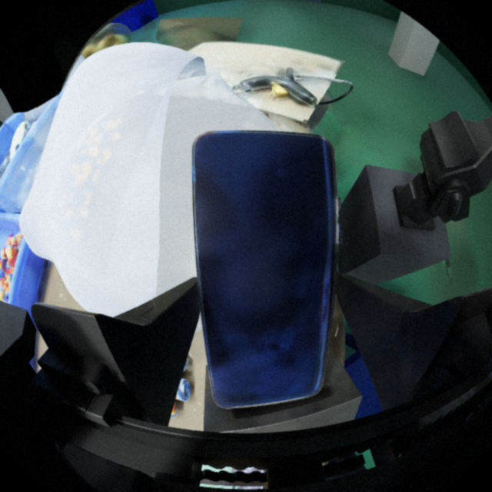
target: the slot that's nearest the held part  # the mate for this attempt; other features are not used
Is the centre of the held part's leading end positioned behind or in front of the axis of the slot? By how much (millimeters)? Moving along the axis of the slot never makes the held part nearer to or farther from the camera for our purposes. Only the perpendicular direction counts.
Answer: in front, 2 mm
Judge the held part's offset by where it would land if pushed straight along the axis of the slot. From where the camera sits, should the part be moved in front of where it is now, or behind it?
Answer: behind
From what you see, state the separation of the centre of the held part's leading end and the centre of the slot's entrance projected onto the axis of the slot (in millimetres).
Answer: 8 mm
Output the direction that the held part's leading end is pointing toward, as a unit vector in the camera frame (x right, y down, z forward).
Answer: [0.04, 0.99, 0.13]
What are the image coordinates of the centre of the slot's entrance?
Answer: (283, 402)
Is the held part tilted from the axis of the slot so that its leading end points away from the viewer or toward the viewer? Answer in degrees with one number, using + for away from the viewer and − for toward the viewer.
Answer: -8
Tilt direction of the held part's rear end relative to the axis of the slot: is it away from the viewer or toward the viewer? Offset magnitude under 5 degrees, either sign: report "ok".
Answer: away
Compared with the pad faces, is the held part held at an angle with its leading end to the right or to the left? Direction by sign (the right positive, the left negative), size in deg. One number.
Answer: +1
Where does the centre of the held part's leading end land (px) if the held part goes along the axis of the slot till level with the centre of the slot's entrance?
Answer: (270, 407)
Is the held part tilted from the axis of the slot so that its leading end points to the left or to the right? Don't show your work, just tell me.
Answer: left
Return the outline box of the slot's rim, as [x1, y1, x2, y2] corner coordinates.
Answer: [229, 381, 337, 419]
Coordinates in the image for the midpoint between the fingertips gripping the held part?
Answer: (267, 286)
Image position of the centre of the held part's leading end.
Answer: (269, 401)
